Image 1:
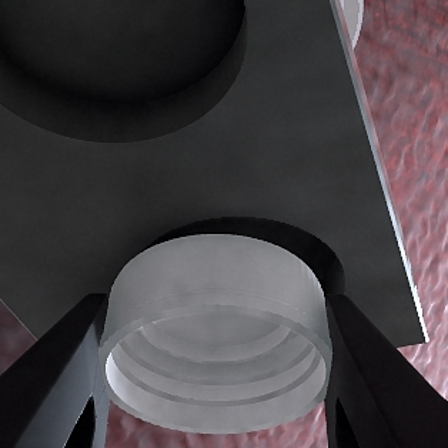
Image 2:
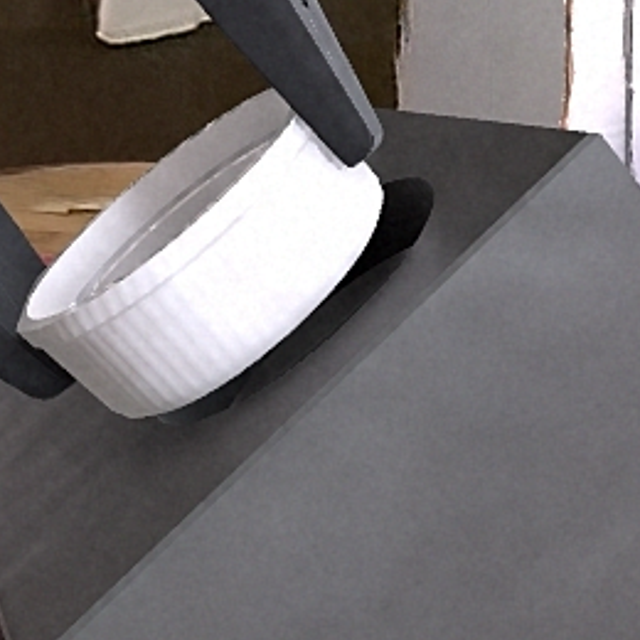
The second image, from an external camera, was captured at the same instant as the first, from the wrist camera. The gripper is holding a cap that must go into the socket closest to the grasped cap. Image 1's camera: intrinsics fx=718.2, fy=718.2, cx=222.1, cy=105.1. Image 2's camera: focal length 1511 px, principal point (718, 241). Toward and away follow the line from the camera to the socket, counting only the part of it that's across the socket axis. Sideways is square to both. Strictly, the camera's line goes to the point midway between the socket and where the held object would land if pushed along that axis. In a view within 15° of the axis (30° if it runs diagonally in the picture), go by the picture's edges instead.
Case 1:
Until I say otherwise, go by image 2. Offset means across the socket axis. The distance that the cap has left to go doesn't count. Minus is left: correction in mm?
3.0 mm
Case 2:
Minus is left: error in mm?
-3.0 mm
